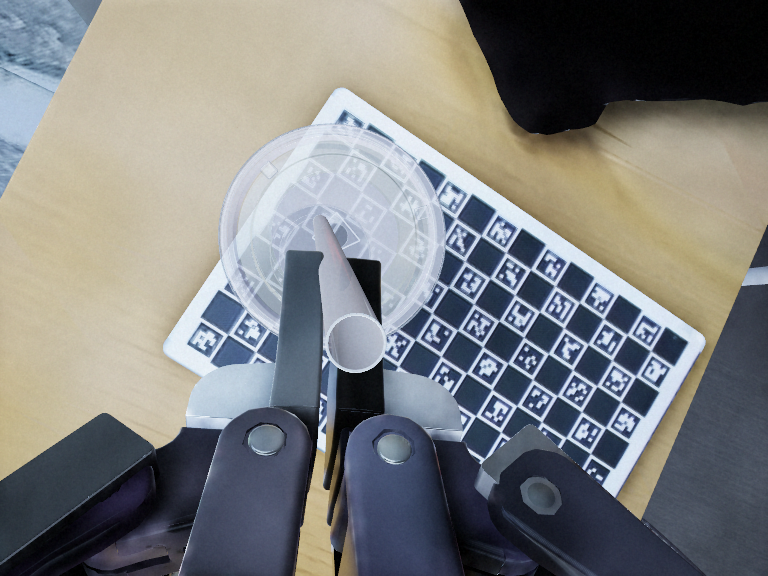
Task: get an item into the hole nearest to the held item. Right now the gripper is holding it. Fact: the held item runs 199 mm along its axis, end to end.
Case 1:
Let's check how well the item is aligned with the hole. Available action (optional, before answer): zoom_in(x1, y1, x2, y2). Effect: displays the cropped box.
zoom_in(250, 160, 380, 290)
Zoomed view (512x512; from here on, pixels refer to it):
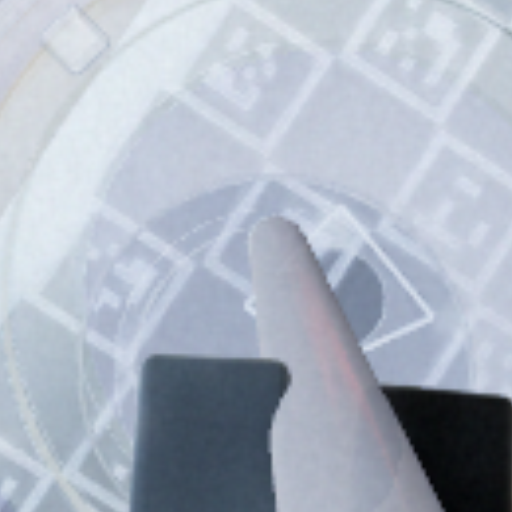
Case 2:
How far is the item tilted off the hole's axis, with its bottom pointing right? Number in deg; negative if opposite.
+0.5
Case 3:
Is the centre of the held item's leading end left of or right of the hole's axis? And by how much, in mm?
Left, 8 mm
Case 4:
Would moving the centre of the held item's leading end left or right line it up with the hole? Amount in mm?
Right, 8 mm
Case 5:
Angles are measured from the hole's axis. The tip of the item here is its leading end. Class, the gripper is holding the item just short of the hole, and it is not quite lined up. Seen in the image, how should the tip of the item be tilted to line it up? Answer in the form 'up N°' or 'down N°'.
down 9.8°
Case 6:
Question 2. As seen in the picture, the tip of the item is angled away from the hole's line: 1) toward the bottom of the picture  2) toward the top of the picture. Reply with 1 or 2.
2
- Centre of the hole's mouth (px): x=345, y=290
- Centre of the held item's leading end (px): x=277, y=244
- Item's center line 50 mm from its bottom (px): x=288, y=281
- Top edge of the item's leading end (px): x=277, y=214
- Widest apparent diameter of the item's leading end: 60 px
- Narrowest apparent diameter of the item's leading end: 59 px
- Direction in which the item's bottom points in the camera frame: [-0.11, -0.16, 0.98]
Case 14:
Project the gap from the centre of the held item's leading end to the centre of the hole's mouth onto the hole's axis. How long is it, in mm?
Hard to tell from nearly end-on: about 18 to 48 mm. A look from the side would settle it.
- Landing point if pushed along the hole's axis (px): x=270, y=272
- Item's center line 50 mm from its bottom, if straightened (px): x=294, y=176
